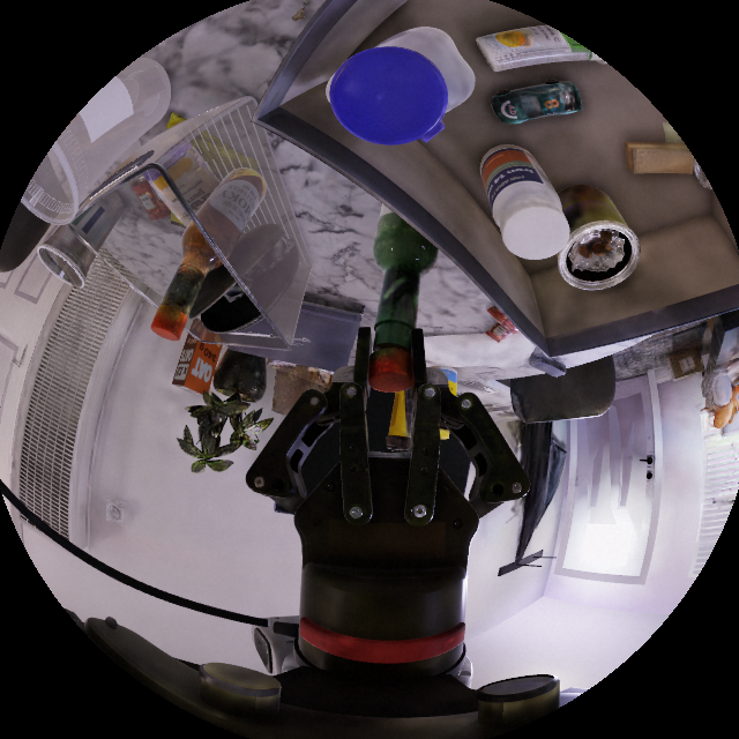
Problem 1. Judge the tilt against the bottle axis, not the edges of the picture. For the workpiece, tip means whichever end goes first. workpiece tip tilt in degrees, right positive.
-7
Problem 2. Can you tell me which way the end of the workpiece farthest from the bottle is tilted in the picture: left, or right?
Right
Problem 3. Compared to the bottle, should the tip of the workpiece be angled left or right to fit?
Right.
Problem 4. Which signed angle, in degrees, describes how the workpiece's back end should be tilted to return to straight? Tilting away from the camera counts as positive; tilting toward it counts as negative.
+10°
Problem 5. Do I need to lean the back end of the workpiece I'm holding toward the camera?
No.
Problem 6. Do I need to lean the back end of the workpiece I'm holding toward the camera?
No.
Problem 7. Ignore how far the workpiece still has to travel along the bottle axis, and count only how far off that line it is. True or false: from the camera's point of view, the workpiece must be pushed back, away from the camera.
False
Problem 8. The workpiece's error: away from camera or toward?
Away from the camera.
